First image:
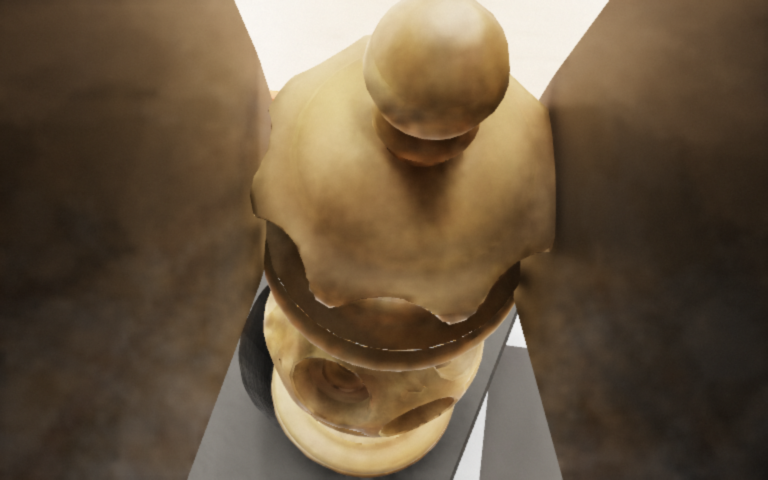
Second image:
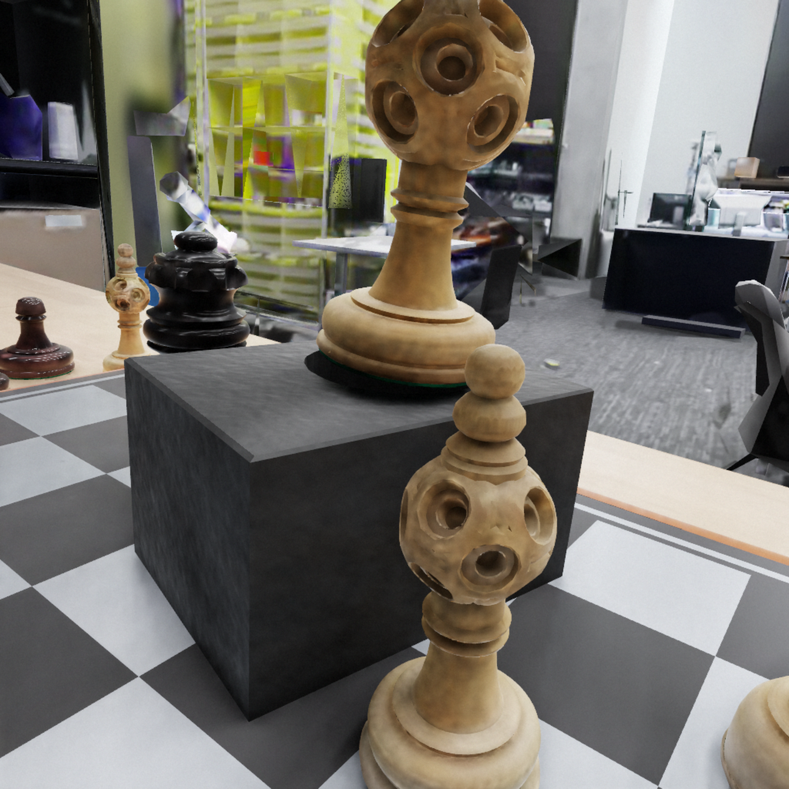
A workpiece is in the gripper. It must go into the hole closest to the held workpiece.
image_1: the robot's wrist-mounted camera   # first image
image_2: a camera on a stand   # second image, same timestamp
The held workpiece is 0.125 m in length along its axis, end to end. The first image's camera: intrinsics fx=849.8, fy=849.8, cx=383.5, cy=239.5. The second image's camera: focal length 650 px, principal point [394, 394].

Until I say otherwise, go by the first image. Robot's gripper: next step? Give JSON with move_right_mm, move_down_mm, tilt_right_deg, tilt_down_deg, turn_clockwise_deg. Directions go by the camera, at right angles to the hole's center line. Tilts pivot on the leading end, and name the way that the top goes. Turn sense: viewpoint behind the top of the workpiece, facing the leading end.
{"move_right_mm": -6.2, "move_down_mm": -8.3, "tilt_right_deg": -5, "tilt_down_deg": 1, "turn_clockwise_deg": 0}
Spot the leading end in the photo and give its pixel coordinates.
[364, 382]
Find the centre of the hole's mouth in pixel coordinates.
[336, 346]
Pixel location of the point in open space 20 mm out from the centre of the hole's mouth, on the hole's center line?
[326, 324]
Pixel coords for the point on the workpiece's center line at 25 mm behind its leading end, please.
[367, 357]
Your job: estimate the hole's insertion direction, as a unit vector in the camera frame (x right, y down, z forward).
[0.04, 0.32, 0.95]
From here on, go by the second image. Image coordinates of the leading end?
[403, 358]
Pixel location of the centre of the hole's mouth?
[395, 365]
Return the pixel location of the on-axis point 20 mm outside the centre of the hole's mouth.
[401, 276]
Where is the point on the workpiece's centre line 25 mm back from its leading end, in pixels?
[422, 237]
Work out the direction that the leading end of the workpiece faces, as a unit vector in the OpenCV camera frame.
[-0.15, 0.93, 0.33]
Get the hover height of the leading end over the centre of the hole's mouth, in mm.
4.5
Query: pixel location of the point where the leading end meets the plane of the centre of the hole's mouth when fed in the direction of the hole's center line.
[401, 378]
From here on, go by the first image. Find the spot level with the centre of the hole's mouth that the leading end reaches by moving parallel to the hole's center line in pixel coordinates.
[365, 386]
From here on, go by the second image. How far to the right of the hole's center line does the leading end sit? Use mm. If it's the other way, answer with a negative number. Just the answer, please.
1.7
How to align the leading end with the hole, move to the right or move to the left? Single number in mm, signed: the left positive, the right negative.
1.7
